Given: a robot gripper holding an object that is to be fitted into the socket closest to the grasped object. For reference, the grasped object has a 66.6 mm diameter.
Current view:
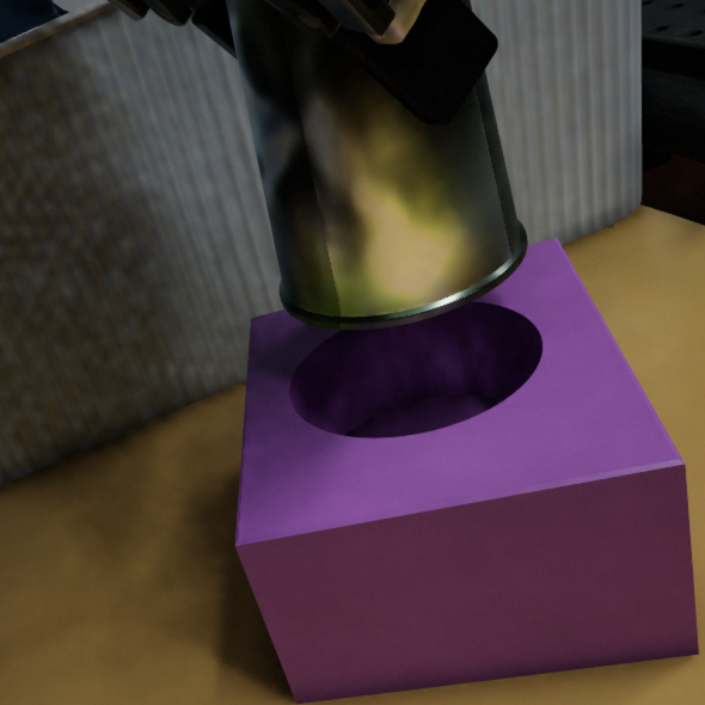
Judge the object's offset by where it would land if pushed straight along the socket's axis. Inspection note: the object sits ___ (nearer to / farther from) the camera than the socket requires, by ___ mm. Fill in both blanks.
Farther from, 17.7 mm

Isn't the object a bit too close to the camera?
No

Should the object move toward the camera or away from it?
toward

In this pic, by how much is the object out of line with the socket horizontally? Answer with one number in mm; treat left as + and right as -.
-3.0 mm

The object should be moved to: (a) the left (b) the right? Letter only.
a

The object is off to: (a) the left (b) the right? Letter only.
b
